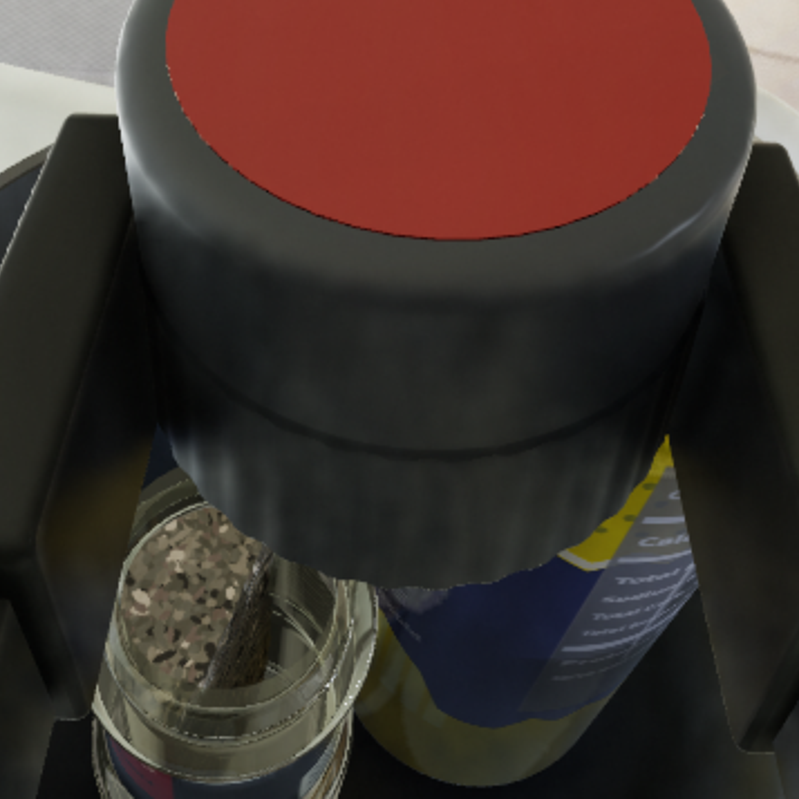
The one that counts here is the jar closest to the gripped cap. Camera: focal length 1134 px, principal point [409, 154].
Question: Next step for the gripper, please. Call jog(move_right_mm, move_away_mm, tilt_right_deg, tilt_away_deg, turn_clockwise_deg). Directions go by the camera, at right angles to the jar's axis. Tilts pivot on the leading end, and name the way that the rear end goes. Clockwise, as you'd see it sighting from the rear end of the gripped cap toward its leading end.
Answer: jog(-15.6, 4.2, 5, 0, 0)
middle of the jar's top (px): [230, 572]
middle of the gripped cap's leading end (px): [413, 333]
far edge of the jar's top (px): [249, 454]
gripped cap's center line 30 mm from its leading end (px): [436, 73]
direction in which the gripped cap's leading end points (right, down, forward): [-0.05, 0.68, 0.73]
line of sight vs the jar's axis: 22.3°
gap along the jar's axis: 64.0 mm
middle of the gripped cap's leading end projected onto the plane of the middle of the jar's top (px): [349, 617]
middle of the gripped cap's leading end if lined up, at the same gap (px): [237, 273]
